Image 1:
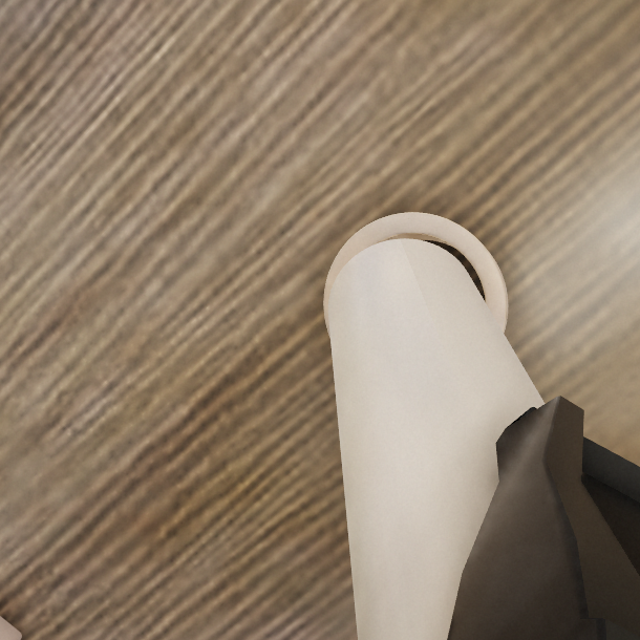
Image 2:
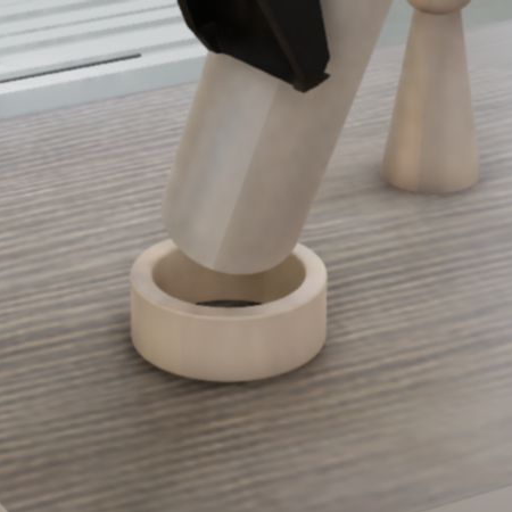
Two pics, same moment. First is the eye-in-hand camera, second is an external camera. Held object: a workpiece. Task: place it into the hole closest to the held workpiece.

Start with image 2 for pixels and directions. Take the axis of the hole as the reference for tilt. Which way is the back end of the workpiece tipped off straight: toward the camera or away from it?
The back end is tipped toward the camera.
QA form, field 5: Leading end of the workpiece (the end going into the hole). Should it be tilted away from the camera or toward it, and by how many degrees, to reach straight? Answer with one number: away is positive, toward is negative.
-29°
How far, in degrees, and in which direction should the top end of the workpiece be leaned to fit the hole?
12° to the left
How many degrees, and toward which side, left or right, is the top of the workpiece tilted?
12 degrees, right
